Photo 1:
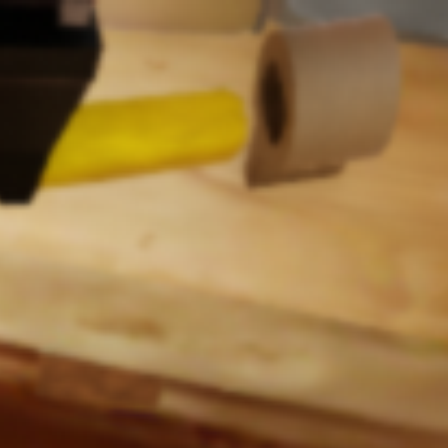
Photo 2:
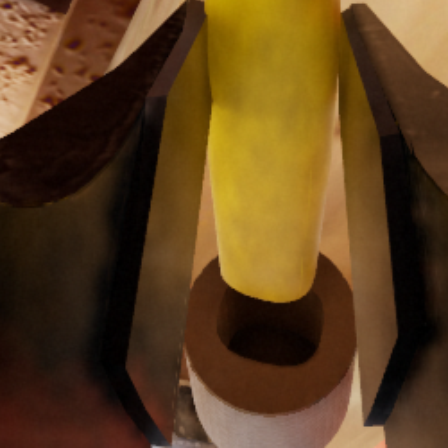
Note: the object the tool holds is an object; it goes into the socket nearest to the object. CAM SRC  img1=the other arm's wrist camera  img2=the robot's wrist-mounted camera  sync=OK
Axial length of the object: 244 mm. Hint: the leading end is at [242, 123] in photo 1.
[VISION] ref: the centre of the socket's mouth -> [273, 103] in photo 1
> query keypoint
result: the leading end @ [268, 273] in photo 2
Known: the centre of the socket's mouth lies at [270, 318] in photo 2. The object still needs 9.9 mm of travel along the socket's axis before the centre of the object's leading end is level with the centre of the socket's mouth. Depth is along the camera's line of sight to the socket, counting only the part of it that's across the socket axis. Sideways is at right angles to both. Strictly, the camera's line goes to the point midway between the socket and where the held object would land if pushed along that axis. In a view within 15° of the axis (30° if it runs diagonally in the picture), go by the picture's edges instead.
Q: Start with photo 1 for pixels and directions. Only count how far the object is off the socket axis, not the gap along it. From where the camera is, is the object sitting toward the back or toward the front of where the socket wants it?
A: back
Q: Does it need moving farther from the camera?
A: No.
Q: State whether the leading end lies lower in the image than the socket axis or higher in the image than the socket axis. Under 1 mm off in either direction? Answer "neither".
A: Lower
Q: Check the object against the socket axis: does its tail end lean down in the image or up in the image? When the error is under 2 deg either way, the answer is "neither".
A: neither
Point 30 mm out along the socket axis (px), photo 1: [189, 115]
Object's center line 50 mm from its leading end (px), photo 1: [104, 141]
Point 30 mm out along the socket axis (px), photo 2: [269, 257]
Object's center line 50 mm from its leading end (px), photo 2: [270, 156]
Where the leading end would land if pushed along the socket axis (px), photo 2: [269, 293]
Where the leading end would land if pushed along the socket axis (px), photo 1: [269, 119]
